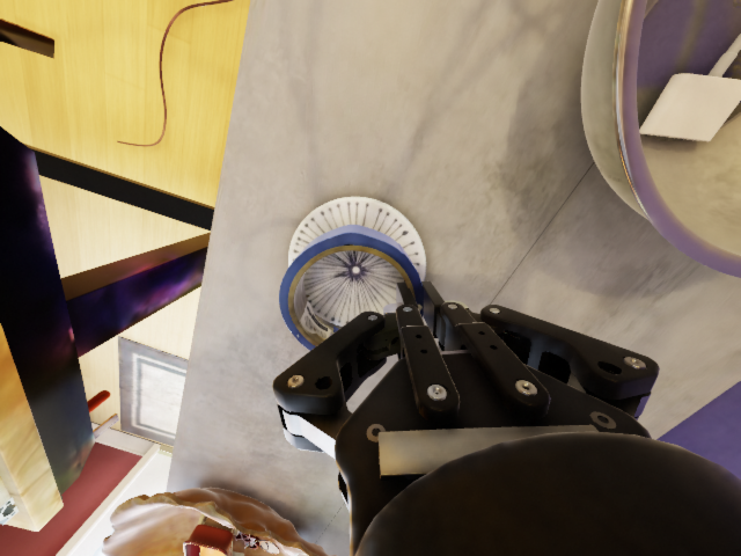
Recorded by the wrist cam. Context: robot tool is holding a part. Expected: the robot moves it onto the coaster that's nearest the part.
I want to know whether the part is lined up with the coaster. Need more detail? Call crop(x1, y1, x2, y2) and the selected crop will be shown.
crop(240, 150, 480, 390)
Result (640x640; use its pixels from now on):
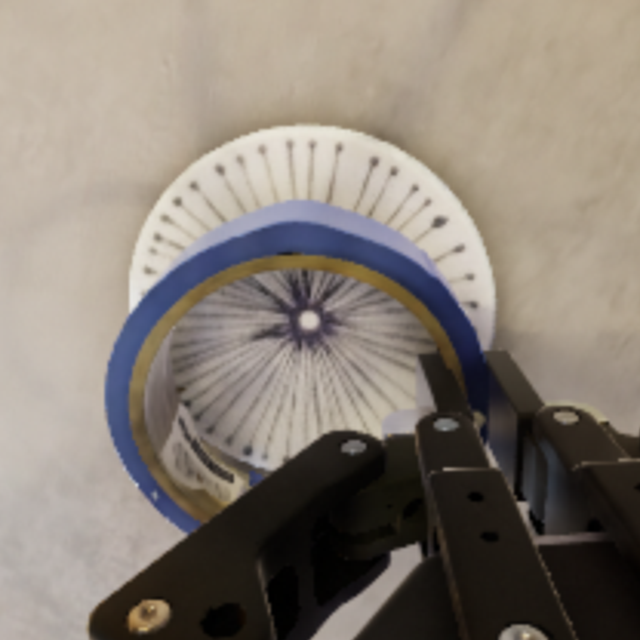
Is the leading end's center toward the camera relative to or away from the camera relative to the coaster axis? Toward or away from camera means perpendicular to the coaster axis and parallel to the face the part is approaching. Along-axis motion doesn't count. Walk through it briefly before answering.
Leading end at (304, 370), coaster at (309, 322)
Gap along the axis ≈ 5.1 mm
Pushed straight on, it lands at (306, 362)
Its miss has a component of 38.6 px away from the camera
Scale that way ≈ 3.23 px/mm
Offset = 38.6 / 3.23 = 12.0 mm
Answer: Away
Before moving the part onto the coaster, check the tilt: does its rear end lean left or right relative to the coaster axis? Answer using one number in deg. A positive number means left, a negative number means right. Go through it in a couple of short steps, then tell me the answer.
Leading end at (304, 370)
20 mm back along its center line: (301, 404)
If it were straight, that would be at (294, 403)
The difference has a component of 7.8 px right
At about 3.97 px/mm, that's 7.8 / 3.97 = 2.0 mm
Its rear end leans asin(2.0 / 20) = 6° that way, so its leading end points left
Answer: -6
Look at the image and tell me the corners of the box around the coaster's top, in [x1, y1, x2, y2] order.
[127, 129, 495, 478]
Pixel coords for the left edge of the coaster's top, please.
(129, 262)
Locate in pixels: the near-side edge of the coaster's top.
(370, 139)
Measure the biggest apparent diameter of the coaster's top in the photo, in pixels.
371 px
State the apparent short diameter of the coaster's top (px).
344 px
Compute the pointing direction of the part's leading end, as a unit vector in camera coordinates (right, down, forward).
[-0.03, -0.39, 0.92]
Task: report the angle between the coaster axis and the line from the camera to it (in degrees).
22 deg
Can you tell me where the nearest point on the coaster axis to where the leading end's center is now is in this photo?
(306, 329)
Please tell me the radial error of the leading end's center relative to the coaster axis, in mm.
12.4 mm
